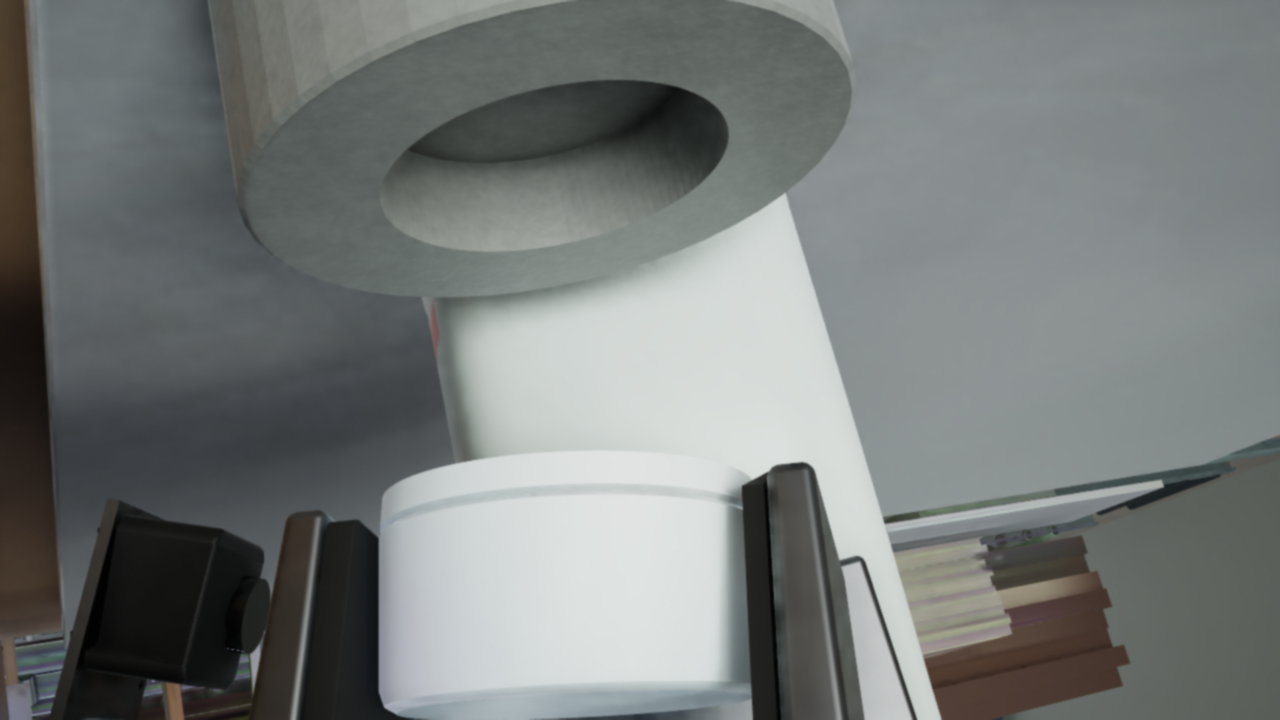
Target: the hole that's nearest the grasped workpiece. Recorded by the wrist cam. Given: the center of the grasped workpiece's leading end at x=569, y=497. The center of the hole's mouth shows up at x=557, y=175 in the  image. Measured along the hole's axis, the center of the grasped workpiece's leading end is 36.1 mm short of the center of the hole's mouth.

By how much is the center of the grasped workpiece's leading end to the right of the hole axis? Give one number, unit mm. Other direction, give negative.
-6.1
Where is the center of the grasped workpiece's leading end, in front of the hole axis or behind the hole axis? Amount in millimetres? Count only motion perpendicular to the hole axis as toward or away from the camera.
1.7 mm in front
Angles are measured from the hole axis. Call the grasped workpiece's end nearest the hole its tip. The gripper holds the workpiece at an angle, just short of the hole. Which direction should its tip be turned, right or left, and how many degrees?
Left, 10 degrees
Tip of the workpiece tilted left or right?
Right
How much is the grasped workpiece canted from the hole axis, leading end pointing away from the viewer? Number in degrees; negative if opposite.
+1
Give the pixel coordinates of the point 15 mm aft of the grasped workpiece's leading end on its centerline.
x=574, y=648
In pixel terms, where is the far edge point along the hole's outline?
x=569, y=242
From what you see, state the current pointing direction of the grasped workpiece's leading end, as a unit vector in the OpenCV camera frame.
[-0.05, -0.95, 0.32]
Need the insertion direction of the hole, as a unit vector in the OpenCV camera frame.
[-0.22, -0.93, 0.29]
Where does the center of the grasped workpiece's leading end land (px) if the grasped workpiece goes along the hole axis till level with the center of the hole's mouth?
x=501, y=180
